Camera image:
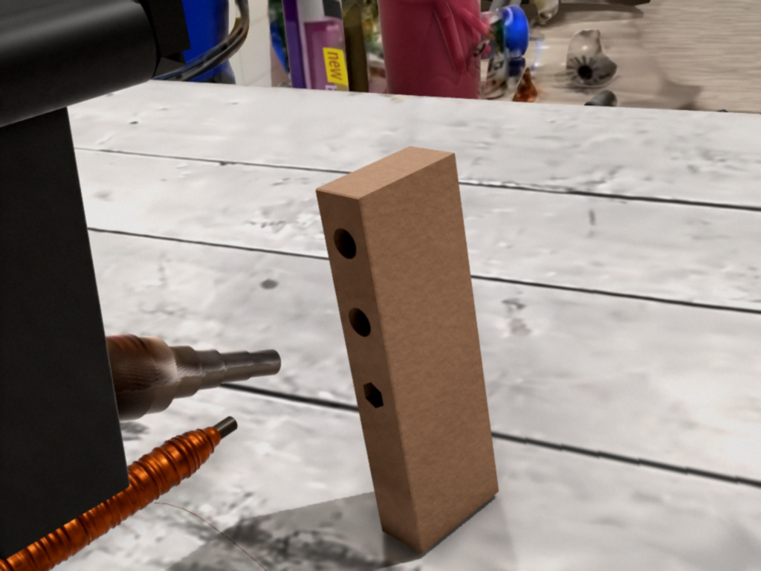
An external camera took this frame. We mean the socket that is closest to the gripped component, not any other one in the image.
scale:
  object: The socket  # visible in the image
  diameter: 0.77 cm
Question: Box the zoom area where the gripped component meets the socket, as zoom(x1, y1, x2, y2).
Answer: zoom(170, 210, 400, 440)
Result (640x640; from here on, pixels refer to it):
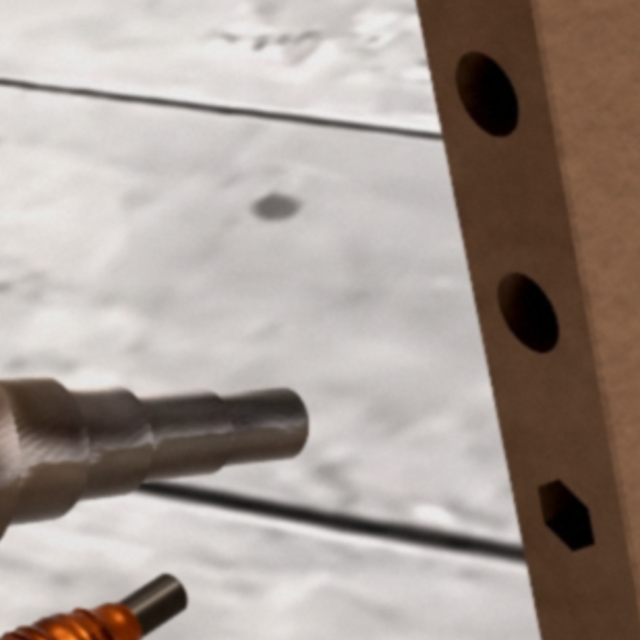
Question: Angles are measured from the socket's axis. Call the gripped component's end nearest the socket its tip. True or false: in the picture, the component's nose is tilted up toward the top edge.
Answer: False
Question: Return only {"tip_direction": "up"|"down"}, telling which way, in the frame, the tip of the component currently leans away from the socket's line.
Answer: {"tip_direction": "down"}
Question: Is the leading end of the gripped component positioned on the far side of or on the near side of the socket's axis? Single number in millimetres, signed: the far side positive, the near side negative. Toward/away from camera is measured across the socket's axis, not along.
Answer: -1.8
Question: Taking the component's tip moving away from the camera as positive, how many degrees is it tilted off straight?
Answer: 17.8°
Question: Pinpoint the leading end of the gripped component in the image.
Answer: (290,422)
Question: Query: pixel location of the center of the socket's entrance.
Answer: (527,312)
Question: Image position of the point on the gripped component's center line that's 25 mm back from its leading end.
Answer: (39,448)
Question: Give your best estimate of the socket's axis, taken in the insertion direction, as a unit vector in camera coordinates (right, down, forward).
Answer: [0.71, -0.40, 0.58]
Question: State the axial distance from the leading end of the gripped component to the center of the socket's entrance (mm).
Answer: 26.1 mm
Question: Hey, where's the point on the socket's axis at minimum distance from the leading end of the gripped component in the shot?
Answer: (292,448)
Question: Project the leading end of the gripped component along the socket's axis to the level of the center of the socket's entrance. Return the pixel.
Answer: (527,288)
